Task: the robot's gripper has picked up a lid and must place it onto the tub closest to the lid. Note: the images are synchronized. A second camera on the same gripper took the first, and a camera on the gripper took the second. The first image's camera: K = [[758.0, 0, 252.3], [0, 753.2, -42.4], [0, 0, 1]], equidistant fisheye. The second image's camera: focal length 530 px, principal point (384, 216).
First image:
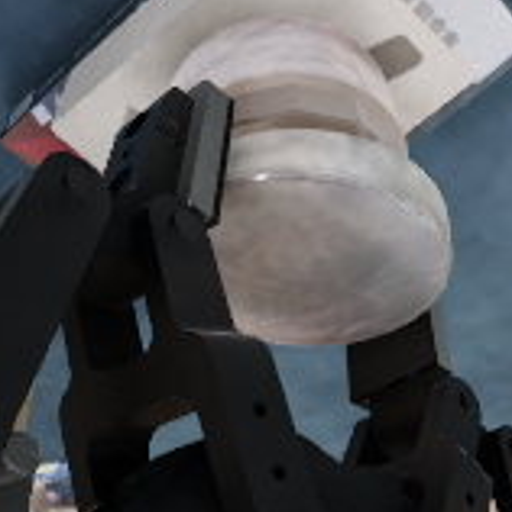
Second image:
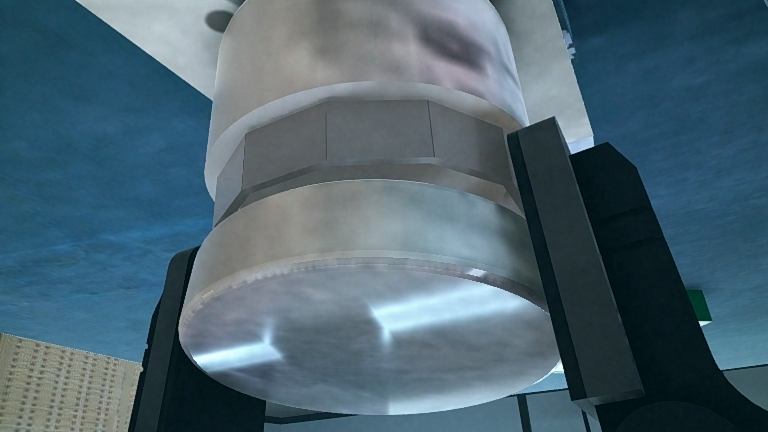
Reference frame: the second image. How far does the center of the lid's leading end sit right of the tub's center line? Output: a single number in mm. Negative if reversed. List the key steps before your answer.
Leading end at (377, 289), tub at (375, 242)
Gap along the axis ≈ 7.0 mm
Pushed straight on, it lands at (375, 250)
Its miss has a component of 0.7 px left
Scale that way ≈ 5.88 px/mm
Offset = 0.7 / 5.88 = 0.1 mm
Answer: -0.1

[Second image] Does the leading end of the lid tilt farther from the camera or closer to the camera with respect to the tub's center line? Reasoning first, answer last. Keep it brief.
If it were straight, the lid would be seen about 71° from end-on
It's seen about 61° from end-on
Its tail end leans 71 - 61 = 10° closer to the camera, so its leading end points farther from the camera
Answer: Farther

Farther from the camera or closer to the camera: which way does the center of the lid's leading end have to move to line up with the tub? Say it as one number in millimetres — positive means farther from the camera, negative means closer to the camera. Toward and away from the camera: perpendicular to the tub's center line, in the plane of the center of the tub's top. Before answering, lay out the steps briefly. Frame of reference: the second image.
The second image: leading end at (377, 289), tub at (375, 242)
The first image: leading end at (305, 226), tub at (288, 207)
Let g be the gap along the axis, d the offset away from the second image's camera, and s the offset to the right in the second image
s ≈ -0.1 mm
In the second image it looks 7.7 mm out along the axis: 0.91 g + 0.41 d = 7.7
In the first image it looks 3.2 mm across the axis (right is positive): 0.98 d - 0.18 s = 3.2
Solving: g = 7.0 mm, d = 3.2 mm
Answer: -3.2
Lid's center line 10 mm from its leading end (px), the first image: (302, 264)
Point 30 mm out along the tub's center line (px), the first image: (298, 314)
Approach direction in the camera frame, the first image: [-0.03, -0.41, 0.91]
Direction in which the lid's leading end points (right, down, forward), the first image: [0.11, -0.50, 0.86]
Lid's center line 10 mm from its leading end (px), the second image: (376, 346)
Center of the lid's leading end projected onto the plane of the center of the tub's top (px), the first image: (302, 204)
